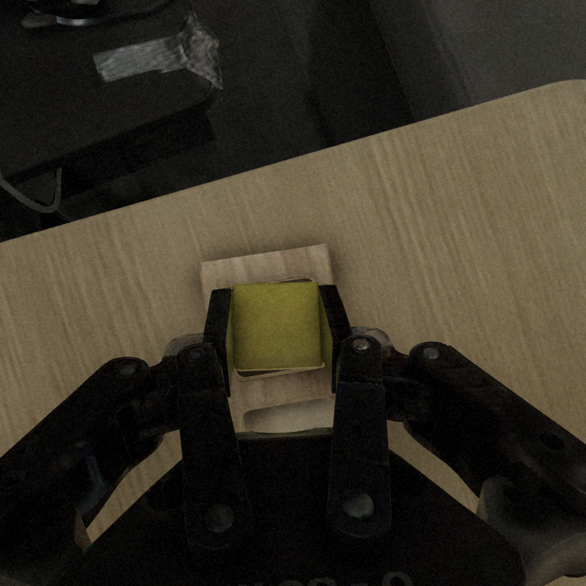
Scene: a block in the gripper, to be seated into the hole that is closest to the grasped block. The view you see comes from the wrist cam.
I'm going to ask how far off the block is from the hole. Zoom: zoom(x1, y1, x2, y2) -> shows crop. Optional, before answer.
zoom(190, 200, 410, 420)
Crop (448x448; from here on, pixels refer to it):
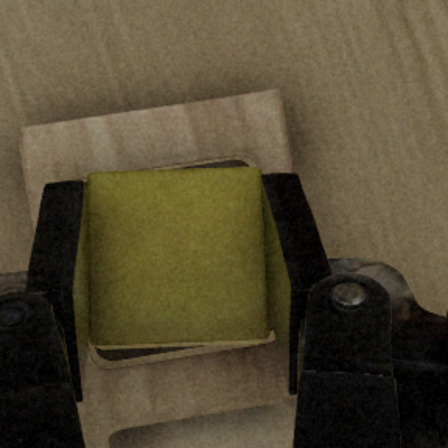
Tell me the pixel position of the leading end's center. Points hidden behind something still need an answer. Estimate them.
(177, 265)
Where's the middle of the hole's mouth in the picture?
(174, 261)
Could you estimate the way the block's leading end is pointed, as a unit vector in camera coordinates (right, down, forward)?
[-0.03, 0.20, 0.98]
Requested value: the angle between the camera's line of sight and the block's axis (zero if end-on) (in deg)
7.0
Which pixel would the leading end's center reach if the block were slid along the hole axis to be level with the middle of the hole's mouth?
(176, 264)
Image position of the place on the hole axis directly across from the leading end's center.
(174, 263)
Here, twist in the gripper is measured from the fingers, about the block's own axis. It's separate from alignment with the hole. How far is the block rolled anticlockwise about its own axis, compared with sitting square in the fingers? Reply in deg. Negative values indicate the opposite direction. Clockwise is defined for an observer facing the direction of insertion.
-1.0
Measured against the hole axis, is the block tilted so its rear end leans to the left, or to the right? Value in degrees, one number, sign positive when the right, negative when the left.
-0.9
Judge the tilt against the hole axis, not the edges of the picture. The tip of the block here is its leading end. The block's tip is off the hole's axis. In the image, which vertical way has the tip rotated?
Down
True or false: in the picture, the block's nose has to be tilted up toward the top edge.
True
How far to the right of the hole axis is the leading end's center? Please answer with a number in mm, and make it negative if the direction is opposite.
1
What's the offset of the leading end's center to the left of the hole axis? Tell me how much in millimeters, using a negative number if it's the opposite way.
-1
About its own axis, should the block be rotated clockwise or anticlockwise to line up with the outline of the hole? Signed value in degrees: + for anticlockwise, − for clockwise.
6.9
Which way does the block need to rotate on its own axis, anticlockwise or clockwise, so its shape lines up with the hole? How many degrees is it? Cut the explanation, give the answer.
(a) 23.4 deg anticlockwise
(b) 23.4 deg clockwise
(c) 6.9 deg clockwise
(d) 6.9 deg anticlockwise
d
